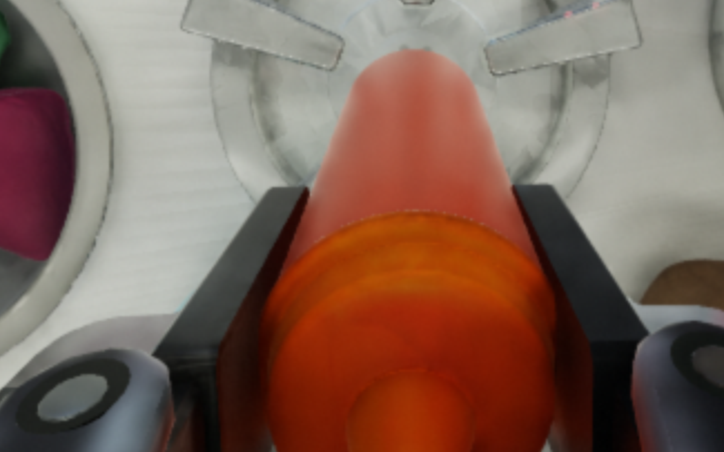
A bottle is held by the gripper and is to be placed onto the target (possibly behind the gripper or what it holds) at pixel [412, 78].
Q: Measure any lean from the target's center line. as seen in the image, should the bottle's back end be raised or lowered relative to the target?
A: it should be raised.
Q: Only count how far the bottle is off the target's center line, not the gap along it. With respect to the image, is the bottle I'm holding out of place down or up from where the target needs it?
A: down
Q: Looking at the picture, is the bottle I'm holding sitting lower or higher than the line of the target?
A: lower
